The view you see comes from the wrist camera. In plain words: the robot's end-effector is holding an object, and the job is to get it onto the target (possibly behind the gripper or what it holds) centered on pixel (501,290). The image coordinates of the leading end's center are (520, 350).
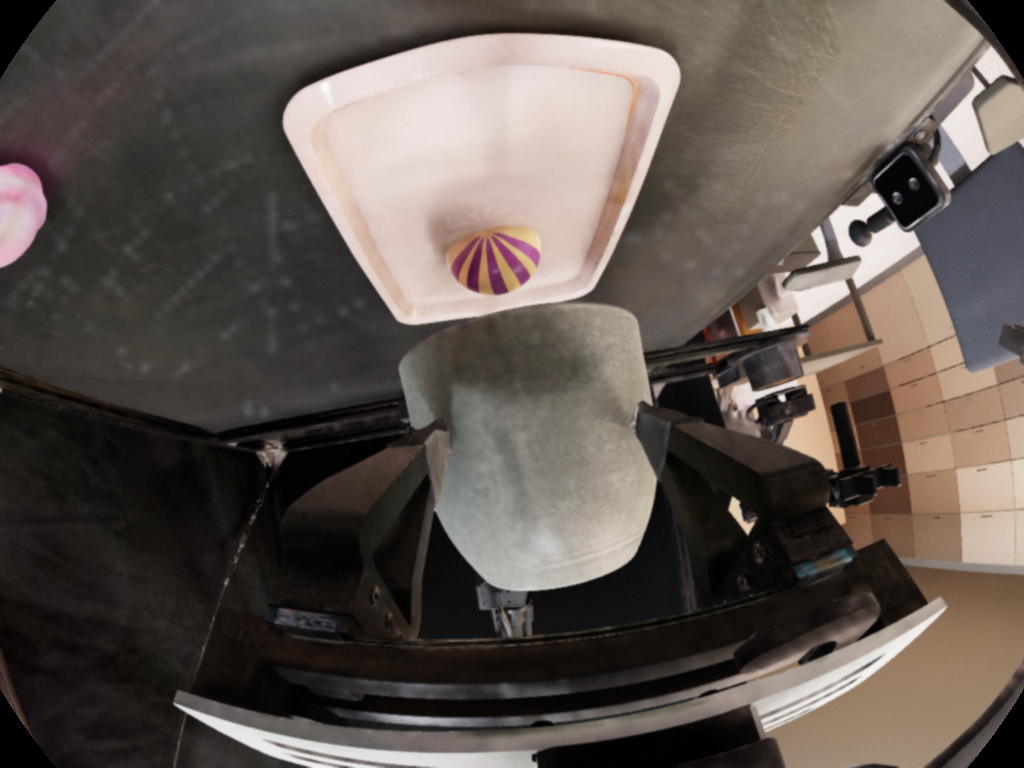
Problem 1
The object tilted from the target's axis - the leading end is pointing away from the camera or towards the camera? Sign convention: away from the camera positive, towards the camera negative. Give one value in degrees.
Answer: -1

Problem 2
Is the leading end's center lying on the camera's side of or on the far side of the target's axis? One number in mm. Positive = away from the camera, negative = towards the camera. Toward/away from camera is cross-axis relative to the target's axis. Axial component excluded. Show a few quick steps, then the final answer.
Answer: Leading end at (520, 350), target at (501, 290)
Gap along the axis ≈ 41.0 mm
Pushed straight on, it lands at (506, 281)
Its miss has a component of 7.1 px towards the camera
Scale that way ≈ 0.8 px/mm
Offset = 7.1 / 0.8 = 8.9 mm
=> -8.9
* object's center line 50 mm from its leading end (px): (539, 446)
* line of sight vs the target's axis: 64 deg
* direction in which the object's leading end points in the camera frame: [-0.18, -0.96, 0.21]
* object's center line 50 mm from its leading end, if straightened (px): (539, 446)
